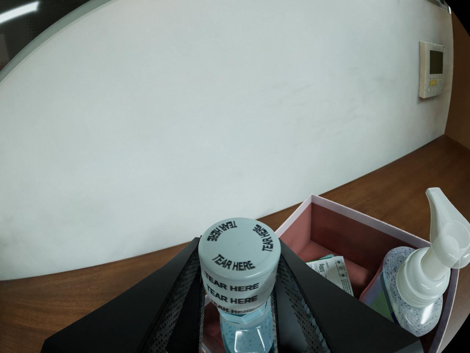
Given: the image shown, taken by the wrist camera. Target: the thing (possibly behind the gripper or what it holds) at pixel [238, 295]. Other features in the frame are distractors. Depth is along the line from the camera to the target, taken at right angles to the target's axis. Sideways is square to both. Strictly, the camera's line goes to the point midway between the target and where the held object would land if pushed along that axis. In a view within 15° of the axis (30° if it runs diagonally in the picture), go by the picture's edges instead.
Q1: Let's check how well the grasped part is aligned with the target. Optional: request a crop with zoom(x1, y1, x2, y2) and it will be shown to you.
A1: zoom(170, 220, 290, 340)
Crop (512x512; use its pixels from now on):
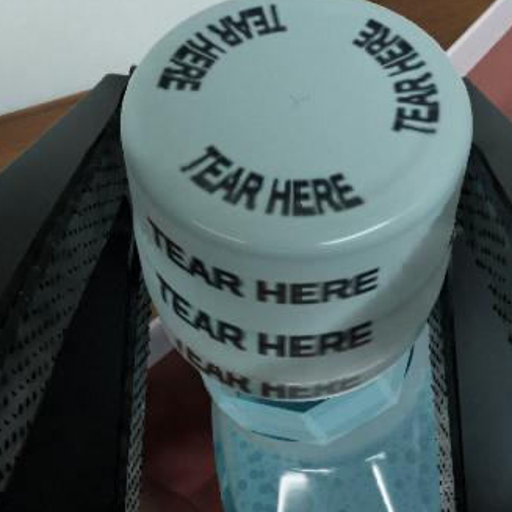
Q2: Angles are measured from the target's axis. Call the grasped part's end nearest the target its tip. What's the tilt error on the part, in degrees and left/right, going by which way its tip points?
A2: 14° left
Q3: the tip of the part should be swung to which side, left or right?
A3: right
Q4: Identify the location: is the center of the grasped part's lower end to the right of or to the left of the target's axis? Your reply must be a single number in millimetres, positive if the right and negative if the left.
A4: 3
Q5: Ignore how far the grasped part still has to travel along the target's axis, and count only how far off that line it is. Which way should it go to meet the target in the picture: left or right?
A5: Left
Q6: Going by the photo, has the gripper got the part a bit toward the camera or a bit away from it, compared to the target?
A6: A bit away from the camera, 3 mm.
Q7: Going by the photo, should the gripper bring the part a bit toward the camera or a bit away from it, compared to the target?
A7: A bit toward the camera, 3 mm.
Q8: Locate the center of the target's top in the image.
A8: [292, 320]
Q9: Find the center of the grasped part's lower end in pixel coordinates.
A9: [293, 280]
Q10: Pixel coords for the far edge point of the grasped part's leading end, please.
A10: [236, 181]
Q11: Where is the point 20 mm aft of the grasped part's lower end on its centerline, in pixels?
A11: [295, 181]
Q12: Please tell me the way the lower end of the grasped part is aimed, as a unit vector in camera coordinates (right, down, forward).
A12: [0.01, 0.86, 0.51]
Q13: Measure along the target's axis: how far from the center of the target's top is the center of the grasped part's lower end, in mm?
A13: 4 mm
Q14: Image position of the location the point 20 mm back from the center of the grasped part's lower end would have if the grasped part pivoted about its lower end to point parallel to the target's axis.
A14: [248, 198]
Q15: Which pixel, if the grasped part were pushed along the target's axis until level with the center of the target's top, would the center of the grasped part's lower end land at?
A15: [301, 292]
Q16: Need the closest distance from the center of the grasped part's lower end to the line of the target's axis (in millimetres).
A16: 4
